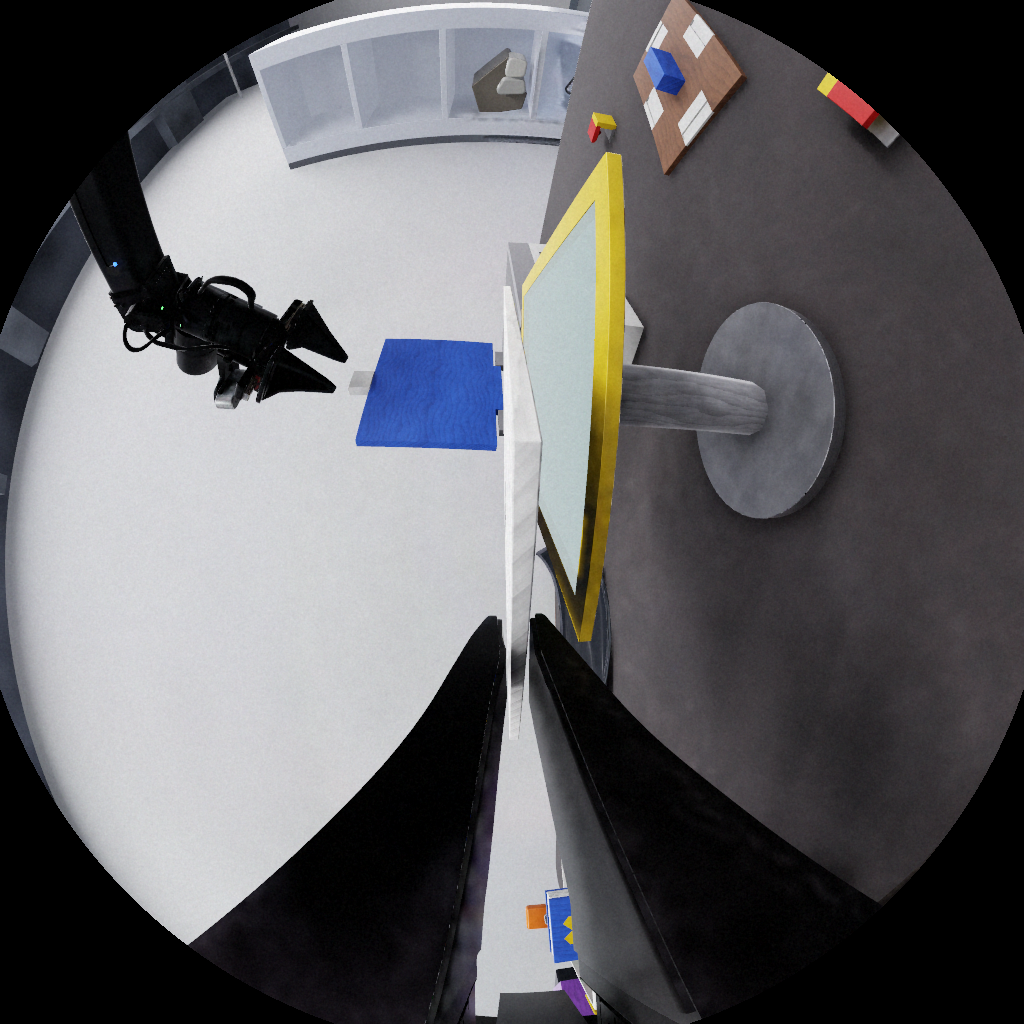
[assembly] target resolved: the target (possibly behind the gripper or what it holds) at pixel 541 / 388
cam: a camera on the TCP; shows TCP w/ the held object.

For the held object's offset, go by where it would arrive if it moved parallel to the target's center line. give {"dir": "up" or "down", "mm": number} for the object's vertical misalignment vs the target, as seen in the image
{"dir": "down", "mm": 29.6}
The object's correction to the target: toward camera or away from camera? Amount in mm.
Away from camera, 11.4 mm.
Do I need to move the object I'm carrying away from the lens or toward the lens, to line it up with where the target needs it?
I need to move it away from the lens.
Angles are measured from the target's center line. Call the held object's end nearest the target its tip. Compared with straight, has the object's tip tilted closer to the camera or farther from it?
Closer to the camera.
